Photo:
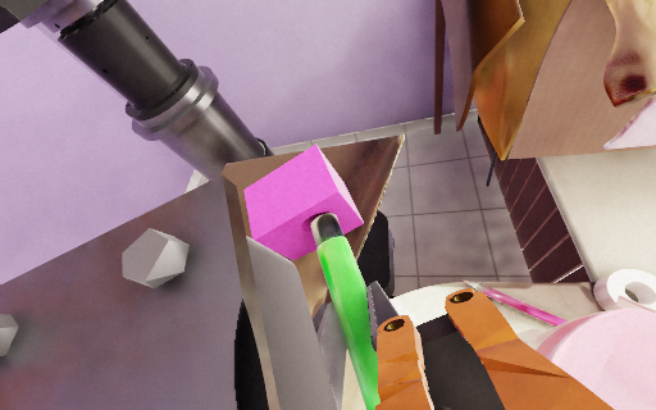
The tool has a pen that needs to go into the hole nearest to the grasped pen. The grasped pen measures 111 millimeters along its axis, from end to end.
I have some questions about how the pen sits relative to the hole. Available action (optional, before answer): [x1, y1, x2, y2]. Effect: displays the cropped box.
[230, 160, 390, 320]
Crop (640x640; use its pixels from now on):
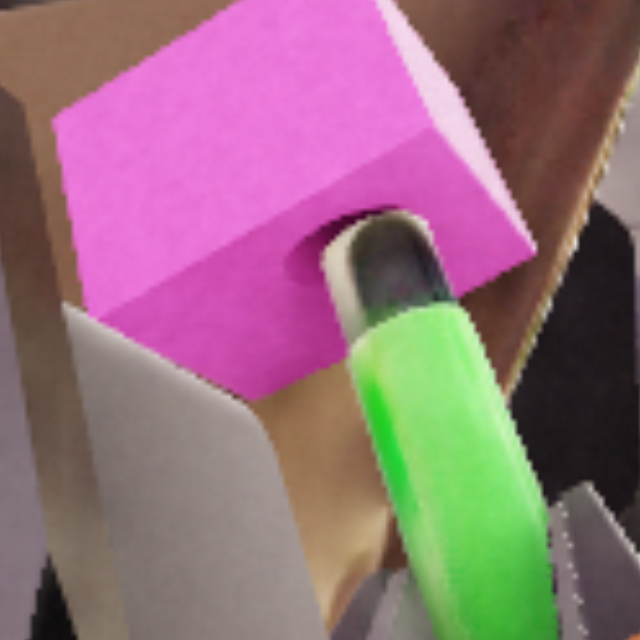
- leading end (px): (370, 237)
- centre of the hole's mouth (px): (350, 247)
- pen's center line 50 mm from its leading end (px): (470, 512)
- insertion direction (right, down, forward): [-0.32, -0.75, 0.58]
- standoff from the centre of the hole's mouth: 0.7 mm
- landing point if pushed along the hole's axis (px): (369, 234)
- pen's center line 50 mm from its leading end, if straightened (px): (478, 510)
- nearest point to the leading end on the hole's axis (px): (351, 250)
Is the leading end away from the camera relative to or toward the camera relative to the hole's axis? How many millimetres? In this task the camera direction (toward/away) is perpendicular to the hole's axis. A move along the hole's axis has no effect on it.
toward, 1.6 mm
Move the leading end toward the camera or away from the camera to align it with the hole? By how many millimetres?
away, 1.6 mm
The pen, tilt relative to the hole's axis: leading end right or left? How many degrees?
right, 1°
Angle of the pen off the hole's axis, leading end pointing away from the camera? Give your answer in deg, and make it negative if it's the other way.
1
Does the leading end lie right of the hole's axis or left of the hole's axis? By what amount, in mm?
right, 3.9 mm
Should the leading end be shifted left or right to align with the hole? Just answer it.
left
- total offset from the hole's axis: 4.3 mm
